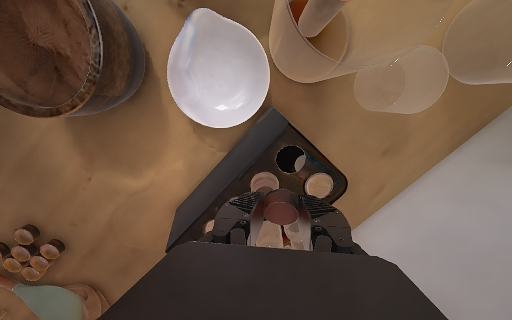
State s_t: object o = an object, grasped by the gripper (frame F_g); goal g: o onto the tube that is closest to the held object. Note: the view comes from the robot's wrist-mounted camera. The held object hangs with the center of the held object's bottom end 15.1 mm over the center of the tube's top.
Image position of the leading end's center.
[281, 201]
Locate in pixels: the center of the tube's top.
[265, 196]
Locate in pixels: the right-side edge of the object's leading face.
[299, 201]
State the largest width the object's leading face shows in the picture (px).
35 px
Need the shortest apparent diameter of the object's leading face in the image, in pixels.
24 px
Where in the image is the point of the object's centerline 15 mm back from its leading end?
[280, 214]
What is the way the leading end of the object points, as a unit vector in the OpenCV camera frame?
[0.14, -0.60, 0.79]
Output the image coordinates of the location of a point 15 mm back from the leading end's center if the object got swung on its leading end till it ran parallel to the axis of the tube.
[283, 209]
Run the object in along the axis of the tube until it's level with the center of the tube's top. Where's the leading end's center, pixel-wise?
[280, 193]
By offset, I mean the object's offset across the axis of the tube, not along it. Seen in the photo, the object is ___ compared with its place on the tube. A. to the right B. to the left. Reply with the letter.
A
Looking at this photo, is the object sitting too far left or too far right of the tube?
It's sitting too far right.
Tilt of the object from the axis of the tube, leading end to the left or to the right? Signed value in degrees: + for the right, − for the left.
+10
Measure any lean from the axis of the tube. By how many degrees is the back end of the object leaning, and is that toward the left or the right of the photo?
10°, toward the left.
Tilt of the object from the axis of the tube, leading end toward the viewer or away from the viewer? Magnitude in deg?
Toward, 19°
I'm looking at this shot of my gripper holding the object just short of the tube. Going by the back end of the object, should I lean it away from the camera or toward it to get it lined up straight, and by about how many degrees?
Toward the camera, 19°
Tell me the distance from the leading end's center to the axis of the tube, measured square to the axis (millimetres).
14.2 mm
